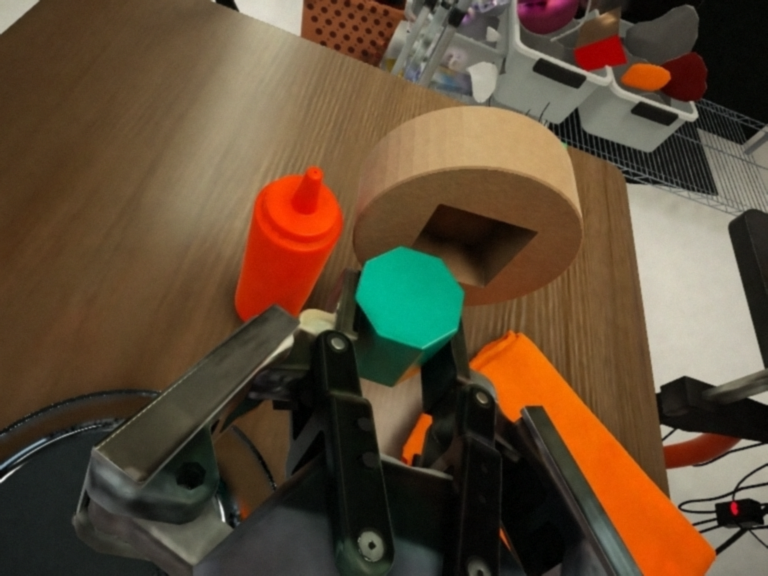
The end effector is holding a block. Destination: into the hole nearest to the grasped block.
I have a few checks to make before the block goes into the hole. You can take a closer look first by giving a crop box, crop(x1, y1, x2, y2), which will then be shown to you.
crop(180, 30, 640, 490)
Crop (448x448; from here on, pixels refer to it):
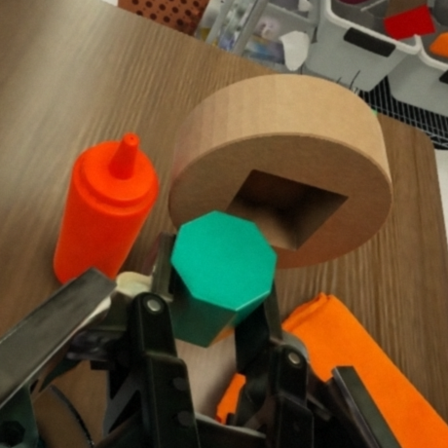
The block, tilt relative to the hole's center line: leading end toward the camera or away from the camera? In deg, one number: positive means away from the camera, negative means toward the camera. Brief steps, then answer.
If it were straight, the block would be seen about 57° from end-on
It's seen about 56° from end-on
Its rear end leans 57 - 56 = 1° toward the camera, so its leading end points away from the camera
Answer: 1
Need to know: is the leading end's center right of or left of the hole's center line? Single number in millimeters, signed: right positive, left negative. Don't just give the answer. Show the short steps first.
Leading end at (219, 242), hole at (276, 214)
Gap along the axis ≈ 15.7 mm
Pushed straight in, it lands at (221, 211)
Its miss has a component of 55.1 px left
Scale that way ≈ 2.37 px/mm
Offset = 55.1 / 2.37 = 23.2 mm
Answer: -23.2
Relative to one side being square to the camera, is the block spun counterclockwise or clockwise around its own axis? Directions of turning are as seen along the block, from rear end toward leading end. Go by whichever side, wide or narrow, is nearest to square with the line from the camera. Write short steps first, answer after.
Across its leading end, its midline runs from (198, 235) to (241, 248)
Square to the camera, that would run from (197, 238) to (241, 246)
So it's rolled about 10° clockwise
Answer: Clockwise
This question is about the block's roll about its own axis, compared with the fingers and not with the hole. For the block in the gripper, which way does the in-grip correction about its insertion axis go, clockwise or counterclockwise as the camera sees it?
clockwise
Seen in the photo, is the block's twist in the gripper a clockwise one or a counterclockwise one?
It's a counterclockwise twist.
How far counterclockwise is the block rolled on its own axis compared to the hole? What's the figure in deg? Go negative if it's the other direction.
4
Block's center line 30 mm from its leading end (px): (206, 307)
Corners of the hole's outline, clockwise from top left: (252, 168), (349, 196), (295, 251), (212, 230)
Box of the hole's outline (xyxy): [212, 168, 349, 251]
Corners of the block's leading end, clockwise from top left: (211, 208), (257, 223), (226, 270), (187, 258)
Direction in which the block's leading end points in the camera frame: [0.19, -0.83, 0.53]
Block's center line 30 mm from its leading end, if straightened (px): (216, 309)
